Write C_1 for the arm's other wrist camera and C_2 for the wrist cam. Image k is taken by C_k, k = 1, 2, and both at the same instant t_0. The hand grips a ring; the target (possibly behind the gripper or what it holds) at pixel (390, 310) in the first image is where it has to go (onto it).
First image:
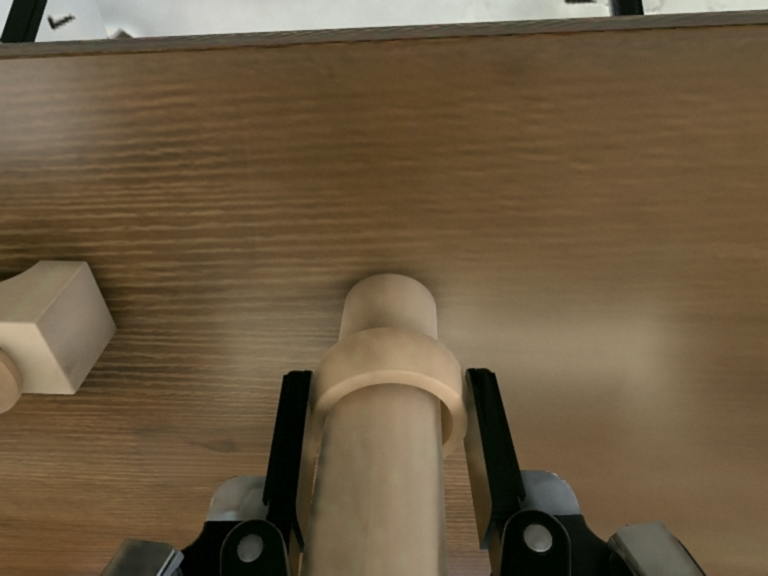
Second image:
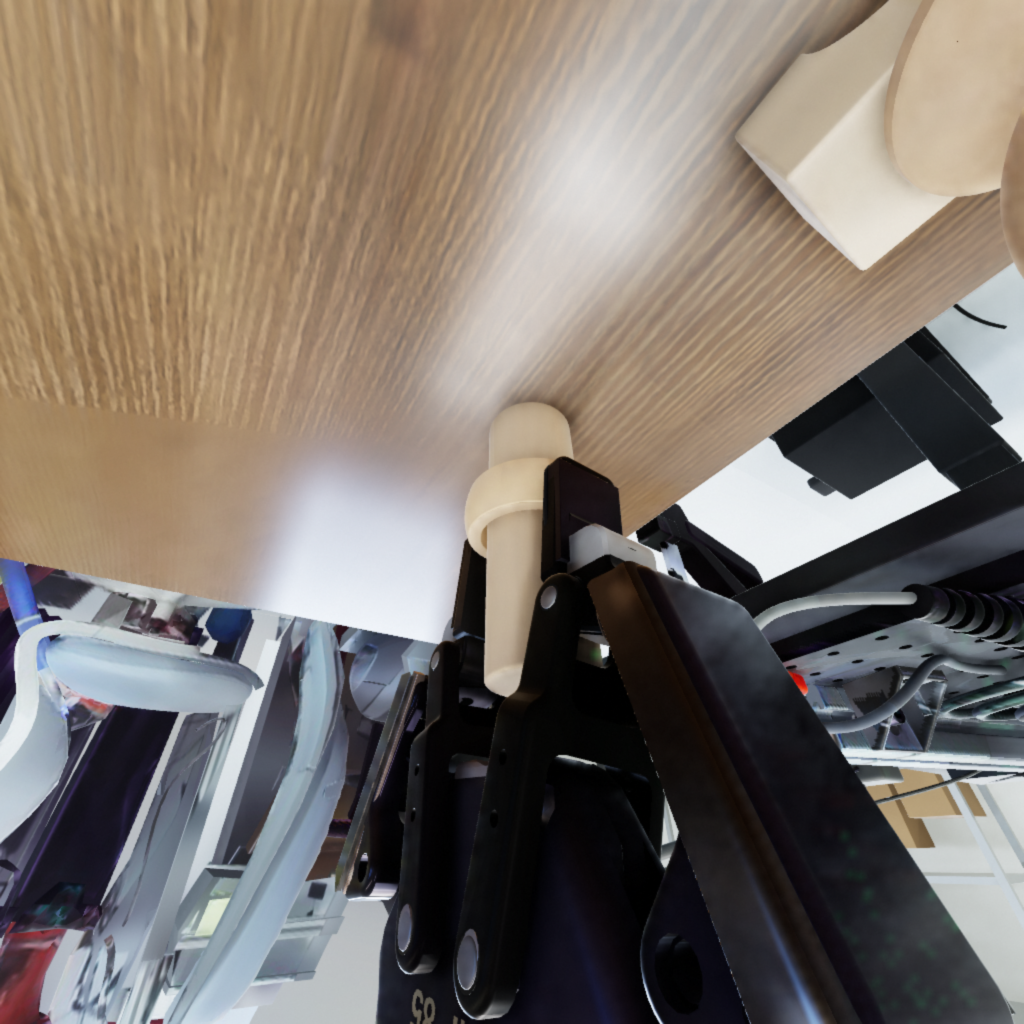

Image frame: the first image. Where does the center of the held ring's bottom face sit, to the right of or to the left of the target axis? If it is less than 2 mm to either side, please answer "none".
none

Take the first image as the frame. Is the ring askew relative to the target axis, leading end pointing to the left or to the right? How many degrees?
Left, 4 degrees

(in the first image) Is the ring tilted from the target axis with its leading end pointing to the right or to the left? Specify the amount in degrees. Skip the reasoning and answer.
Left, 4 degrees

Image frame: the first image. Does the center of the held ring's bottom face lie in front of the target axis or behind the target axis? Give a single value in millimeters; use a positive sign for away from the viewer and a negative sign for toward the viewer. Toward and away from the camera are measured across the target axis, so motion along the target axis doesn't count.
0
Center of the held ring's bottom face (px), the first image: [387, 381]
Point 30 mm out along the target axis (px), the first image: [385, 381]
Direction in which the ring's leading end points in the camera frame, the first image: [-0.02, -0.60, 0.80]
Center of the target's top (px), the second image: [529, 434]
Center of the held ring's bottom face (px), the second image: [531, 496]
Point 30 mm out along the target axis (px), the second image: [533, 497]
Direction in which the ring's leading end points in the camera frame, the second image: [-0.01, -0.83, 0.55]
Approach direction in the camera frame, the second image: [-0.02, -0.79, 0.61]
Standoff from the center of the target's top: 29 mm
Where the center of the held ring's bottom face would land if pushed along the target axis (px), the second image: [527, 435]
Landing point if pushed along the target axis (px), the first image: [391, 311]
